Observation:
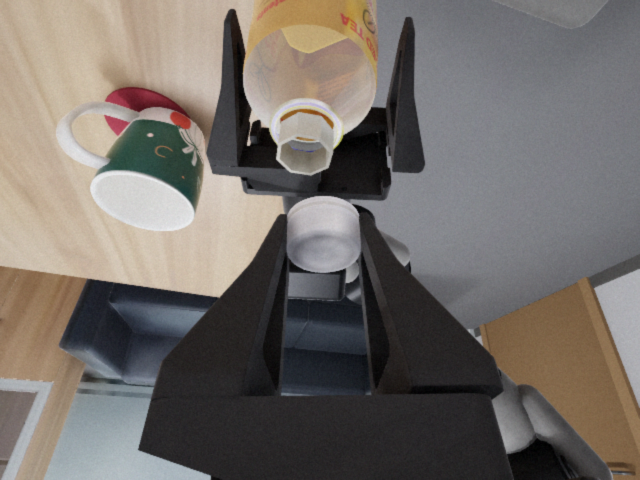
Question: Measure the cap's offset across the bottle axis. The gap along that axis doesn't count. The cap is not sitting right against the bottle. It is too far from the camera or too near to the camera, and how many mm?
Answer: Too far from the camera, by 12.7 mm.
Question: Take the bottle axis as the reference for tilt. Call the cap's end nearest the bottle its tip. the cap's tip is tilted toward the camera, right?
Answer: no
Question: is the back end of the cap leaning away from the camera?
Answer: no
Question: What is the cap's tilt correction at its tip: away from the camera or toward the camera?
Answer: The tip needs 7° toward the camera.
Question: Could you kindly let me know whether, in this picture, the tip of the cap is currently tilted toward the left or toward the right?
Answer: The tip is tilted toward the left.
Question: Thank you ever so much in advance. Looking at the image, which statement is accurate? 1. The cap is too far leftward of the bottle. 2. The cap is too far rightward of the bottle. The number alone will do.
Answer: 2
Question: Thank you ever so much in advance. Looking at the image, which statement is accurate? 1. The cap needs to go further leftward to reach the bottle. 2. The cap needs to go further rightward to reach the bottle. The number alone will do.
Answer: 1
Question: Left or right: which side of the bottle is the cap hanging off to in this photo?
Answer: right
